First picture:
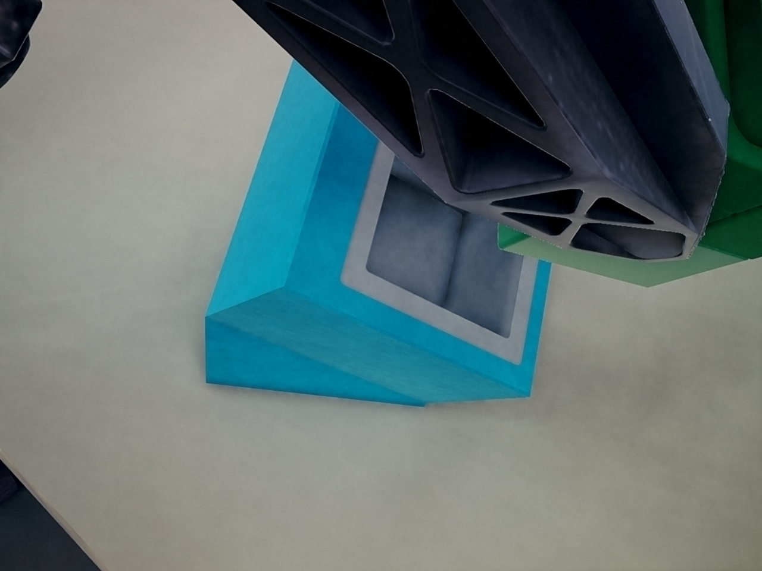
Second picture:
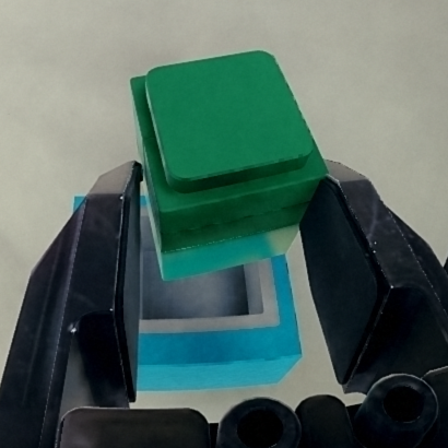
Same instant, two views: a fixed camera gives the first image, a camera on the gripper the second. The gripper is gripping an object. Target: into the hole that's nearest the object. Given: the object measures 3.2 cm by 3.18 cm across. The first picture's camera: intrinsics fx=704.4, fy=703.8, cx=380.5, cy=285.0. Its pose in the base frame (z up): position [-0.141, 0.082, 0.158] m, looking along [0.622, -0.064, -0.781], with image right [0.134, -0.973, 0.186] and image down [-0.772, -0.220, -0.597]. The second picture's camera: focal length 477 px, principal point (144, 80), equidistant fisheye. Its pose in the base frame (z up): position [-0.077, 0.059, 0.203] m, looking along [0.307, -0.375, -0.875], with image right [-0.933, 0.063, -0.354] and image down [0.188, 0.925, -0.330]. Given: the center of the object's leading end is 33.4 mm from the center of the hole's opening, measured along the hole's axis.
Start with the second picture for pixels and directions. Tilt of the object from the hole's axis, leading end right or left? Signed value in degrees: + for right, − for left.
-1
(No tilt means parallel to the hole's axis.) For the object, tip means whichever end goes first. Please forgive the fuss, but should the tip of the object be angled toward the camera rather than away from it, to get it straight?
Yes
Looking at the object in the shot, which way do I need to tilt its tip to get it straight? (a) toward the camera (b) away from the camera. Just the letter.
a
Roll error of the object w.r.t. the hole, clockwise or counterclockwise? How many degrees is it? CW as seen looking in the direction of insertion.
Counterclockwise, 10°
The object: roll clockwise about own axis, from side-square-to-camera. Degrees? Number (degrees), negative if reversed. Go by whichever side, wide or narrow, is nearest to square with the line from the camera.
-22
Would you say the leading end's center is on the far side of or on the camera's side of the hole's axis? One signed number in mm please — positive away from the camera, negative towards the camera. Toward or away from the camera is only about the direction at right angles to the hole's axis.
-2
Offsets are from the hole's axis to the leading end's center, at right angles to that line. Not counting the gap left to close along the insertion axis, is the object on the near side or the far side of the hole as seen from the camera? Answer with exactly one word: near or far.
near
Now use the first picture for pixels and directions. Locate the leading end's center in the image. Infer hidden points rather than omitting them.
(577, 179)
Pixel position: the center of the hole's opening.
(459, 223)
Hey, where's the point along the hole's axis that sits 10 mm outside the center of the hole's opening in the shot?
(492, 211)
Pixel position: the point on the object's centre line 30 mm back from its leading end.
(737, 98)
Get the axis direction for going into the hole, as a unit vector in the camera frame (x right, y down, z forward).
[-0.55, 0.17, 0.82]
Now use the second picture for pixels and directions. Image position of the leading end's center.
(211, 211)
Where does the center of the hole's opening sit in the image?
(198, 263)
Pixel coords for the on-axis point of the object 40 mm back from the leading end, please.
(225, 118)
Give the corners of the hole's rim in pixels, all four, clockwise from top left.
(139, 215), (250, 211), (264, 313), (137, 319)
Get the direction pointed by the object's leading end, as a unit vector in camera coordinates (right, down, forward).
[0.05, 0.66, 0.75]
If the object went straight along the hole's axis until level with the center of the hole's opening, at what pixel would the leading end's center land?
(204, 268)
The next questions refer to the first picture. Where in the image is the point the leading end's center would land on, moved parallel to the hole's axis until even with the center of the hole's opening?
(450, 227)
